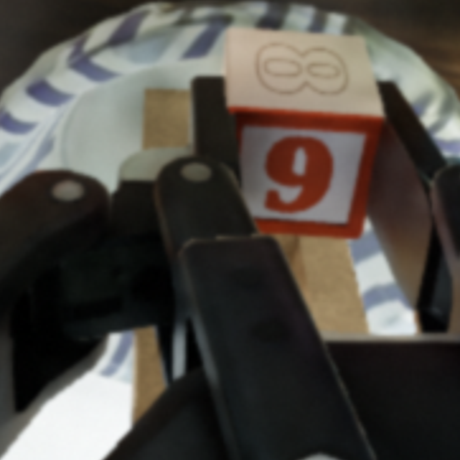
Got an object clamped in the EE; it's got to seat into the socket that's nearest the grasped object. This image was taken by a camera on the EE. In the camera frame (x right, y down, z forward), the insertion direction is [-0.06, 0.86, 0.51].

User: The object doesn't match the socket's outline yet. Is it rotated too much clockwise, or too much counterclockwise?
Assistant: It's rotated too much clockwise.
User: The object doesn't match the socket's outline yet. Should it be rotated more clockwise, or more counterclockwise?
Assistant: It should be rotated more counterclockwise.
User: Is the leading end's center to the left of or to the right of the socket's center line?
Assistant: Right
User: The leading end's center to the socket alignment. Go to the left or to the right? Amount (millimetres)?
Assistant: Left, 5 mm
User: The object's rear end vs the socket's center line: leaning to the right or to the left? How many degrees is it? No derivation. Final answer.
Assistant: Left, 1°
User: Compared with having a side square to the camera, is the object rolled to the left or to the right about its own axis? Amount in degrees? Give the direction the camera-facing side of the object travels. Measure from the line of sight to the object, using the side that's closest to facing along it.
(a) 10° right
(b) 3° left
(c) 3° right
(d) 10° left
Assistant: a
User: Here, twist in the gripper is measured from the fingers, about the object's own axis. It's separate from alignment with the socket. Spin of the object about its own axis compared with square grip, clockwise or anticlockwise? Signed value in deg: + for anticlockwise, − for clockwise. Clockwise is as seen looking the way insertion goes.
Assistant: -3
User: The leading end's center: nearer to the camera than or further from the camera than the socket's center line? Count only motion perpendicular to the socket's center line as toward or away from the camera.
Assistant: Nearer
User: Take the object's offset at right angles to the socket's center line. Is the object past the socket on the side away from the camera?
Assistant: No
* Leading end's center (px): (283, 184)
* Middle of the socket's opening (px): (243, 280)
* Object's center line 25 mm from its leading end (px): (298, 86)
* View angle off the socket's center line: 43°
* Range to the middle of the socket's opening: 20.3 cm
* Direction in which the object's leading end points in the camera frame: [-0.04, 0.86, 0.51]
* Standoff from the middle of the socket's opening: 33 mm
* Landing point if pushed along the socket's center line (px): (264, 292)
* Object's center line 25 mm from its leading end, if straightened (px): (300, 86)
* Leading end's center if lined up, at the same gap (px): (260, 172)
